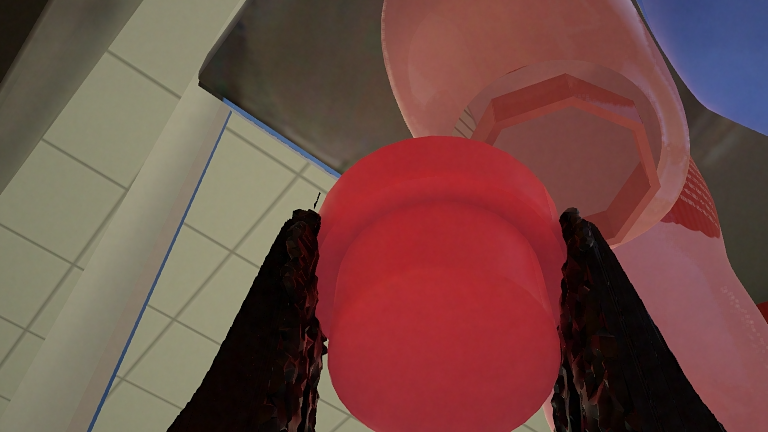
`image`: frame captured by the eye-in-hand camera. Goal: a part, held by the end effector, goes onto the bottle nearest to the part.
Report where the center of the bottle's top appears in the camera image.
(560, 185)
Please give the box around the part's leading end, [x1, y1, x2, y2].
[313, 136, 561, 349]
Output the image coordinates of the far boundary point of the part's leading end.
(455, 348)
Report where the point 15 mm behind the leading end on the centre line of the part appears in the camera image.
(440, 309)
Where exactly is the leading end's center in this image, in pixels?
(436, 250)
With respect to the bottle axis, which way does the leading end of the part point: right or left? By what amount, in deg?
2 degrees left
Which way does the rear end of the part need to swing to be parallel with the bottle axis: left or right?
Left
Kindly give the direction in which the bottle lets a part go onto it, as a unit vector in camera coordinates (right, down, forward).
[0.03, -0.58, 0.82]
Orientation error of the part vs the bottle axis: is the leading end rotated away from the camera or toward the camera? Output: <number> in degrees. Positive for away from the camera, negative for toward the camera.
6
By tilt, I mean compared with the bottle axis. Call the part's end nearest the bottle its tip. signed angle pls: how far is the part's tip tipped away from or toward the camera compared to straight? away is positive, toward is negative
+6°
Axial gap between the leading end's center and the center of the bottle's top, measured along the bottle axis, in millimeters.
12.5 mm
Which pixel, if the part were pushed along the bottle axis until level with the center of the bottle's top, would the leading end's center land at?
(435, 202)
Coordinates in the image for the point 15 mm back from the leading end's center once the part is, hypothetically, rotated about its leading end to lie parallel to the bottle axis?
(438, 319)
